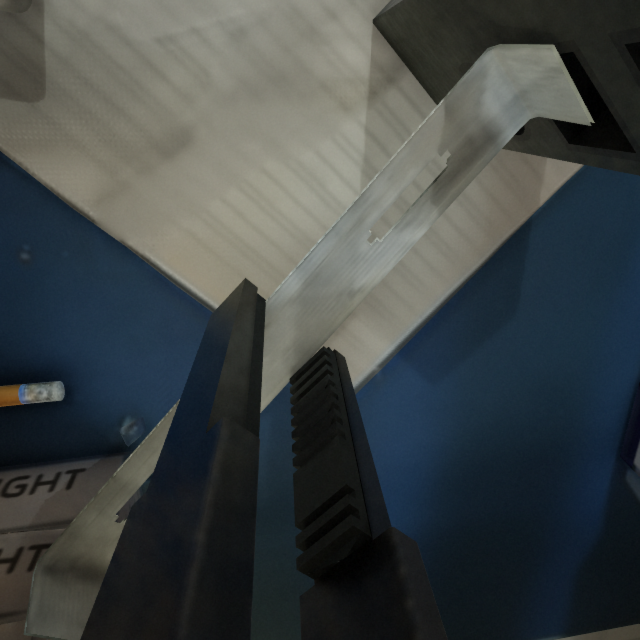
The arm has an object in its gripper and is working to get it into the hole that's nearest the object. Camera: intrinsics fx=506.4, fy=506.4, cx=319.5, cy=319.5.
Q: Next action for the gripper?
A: Tilt the object's tail end 4 degrees up in the image and 3 degrees away from the camera, pivoting on its leading end. Twist it 12 degrees counterclockwise, as seen from its tail end. Shift the object 7.1 mm down in the image and 2.0 mm away from the camera. Then push it straight in.
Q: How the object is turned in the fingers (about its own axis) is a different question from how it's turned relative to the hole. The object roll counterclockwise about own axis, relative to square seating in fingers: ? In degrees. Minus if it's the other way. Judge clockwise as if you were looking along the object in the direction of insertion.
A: -12
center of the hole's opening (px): (570, 104)
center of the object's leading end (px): (541, 82)
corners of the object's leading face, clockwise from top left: (491, 44), (554, 44), (594, 122), (532, 112)
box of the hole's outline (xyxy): [512, 51, 636, 153]
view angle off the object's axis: 65 degrees
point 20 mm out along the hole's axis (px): (493, 176)
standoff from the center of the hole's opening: 1.9 mm
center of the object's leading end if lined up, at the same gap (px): (563, 111)
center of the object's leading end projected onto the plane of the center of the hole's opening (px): (549, 75)
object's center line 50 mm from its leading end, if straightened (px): (358, 258)
